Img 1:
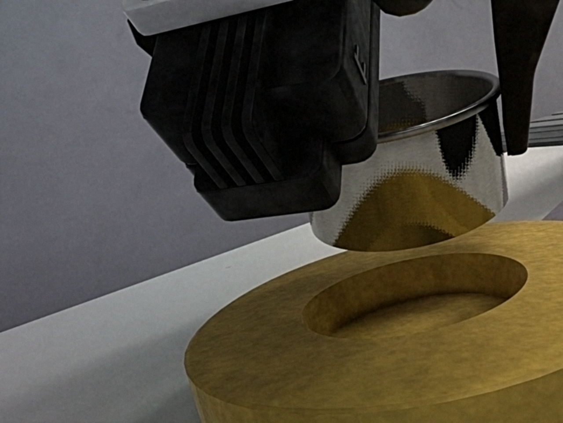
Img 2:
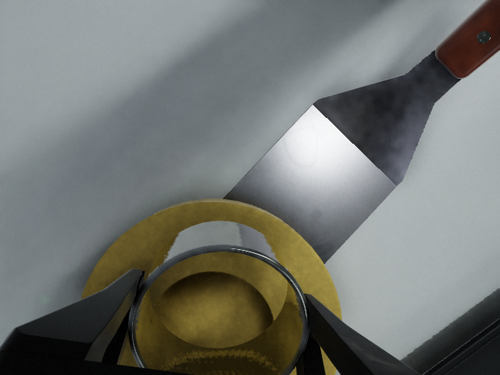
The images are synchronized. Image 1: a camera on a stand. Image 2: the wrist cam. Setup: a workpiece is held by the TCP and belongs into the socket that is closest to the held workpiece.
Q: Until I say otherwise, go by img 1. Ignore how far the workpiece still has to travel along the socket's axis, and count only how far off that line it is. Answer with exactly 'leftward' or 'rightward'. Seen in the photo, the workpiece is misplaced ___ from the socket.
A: rightward
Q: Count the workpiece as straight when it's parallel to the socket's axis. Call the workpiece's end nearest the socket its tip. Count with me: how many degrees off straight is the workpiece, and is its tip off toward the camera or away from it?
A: 11 degrees, away from the camera.
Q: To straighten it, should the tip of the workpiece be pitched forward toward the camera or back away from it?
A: The tip should be pitched forward toward the camera.
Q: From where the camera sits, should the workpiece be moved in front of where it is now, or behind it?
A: in front
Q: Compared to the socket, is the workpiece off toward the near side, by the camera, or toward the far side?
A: Toward the far side, 30.3 mm.
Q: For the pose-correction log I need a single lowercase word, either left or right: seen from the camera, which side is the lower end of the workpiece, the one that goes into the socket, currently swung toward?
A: left
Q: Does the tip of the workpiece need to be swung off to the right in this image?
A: Yes.
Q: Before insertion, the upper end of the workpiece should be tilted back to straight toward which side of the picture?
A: Left
